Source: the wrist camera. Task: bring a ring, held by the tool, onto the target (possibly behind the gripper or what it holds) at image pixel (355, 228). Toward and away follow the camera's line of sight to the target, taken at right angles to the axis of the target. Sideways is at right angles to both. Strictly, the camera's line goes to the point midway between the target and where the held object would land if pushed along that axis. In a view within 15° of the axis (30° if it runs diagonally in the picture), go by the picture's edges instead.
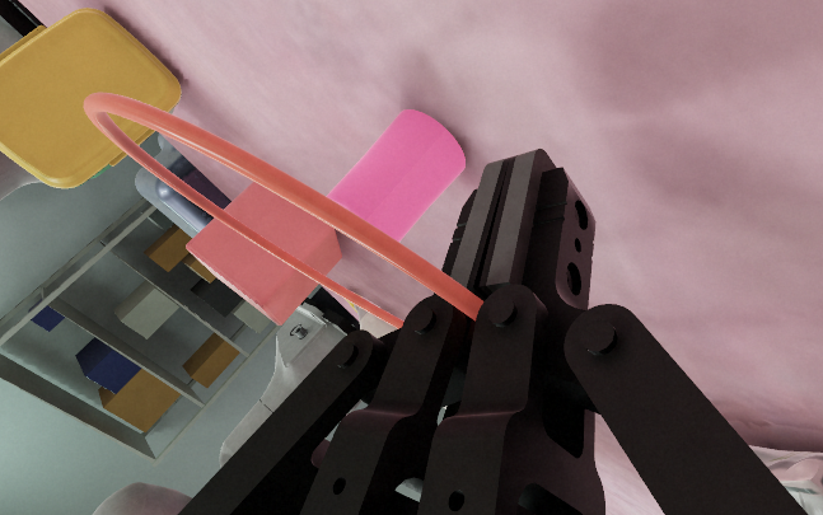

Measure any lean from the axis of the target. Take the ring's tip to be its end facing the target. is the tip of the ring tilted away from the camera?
no
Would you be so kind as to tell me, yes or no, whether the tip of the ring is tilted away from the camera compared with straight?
No
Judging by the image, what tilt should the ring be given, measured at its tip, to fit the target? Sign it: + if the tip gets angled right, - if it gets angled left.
8°
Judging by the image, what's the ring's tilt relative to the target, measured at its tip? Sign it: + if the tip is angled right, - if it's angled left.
-8°
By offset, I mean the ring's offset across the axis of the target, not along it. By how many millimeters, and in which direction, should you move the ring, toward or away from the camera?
15 mm away from the camera
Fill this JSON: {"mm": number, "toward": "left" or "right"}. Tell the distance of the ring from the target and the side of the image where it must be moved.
{"mm": 4, "toward": "left"}
